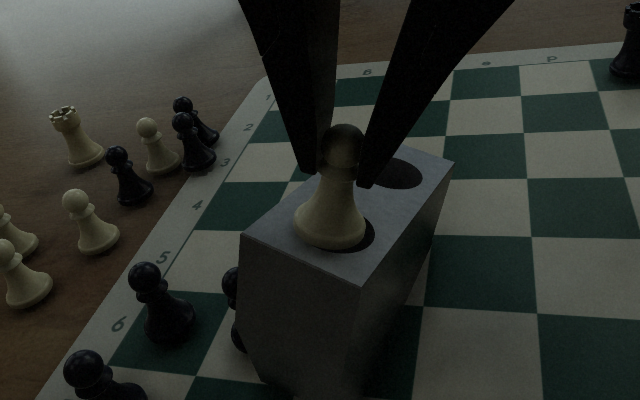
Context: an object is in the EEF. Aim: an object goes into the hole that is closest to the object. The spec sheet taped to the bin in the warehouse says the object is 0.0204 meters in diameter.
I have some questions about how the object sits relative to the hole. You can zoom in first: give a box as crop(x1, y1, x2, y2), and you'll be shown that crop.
crop(230, 70, 470, 310)
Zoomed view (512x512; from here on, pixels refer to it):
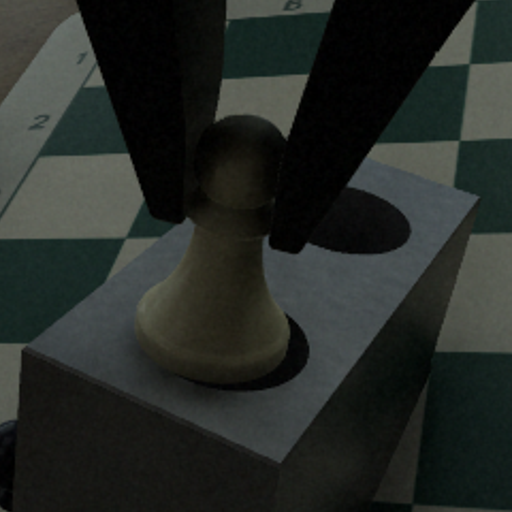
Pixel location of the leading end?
(210, 339)
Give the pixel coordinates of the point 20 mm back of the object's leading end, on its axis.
(233, 209)
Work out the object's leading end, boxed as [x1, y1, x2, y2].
[134, 295, 285, 388]
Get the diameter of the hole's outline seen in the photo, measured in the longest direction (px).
169 px
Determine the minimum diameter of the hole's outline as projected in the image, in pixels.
98 px
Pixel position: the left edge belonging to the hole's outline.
(143, 322)
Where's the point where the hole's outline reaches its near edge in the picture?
(217, 389)
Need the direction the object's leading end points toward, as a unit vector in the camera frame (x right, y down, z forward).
[-0.13, 0.83, 0.54]
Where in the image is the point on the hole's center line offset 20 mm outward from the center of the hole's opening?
(249, 208)
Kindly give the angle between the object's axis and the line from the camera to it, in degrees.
54°
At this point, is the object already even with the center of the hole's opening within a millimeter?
Yes
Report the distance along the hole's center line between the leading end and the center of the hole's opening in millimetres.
0 mm
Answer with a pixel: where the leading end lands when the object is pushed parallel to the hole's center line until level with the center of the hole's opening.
(209, 339)
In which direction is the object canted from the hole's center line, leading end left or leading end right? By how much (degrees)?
0°
